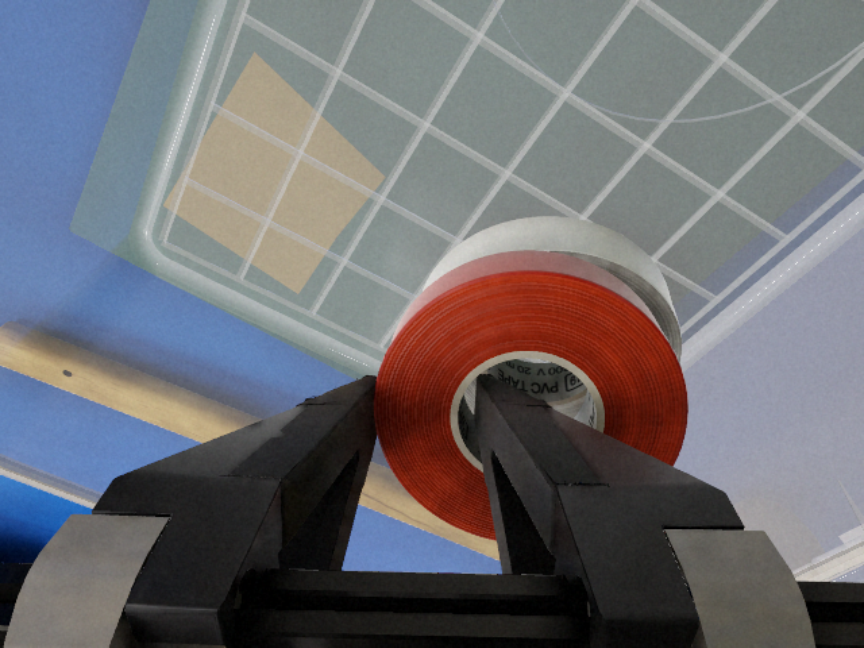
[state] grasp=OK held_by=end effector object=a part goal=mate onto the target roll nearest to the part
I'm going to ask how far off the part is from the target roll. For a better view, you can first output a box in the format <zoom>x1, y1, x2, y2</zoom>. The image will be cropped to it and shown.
<zoom>280, 40, 800, 560</zoom>
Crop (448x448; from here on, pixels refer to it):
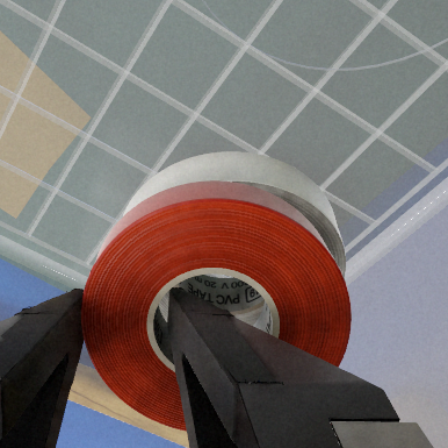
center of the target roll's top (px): (226, 277)
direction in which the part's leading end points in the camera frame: [0.11, -0.37, 0.92]
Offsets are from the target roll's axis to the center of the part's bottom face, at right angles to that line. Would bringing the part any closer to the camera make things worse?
Yes
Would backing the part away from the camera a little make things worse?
No
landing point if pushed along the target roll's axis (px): (210, 269)
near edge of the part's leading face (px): (204, 180)
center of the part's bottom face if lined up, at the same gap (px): (228, 305)
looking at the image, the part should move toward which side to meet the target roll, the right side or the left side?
the right side
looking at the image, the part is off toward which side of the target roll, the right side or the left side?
the left side
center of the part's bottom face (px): (210, 297)
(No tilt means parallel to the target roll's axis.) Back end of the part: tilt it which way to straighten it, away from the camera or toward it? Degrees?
Away from the camera, 18°
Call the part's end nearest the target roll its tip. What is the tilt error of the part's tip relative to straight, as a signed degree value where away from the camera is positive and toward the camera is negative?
+18°
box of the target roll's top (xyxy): [114, 182, 346, 351]
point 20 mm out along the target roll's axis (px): (229, 323)
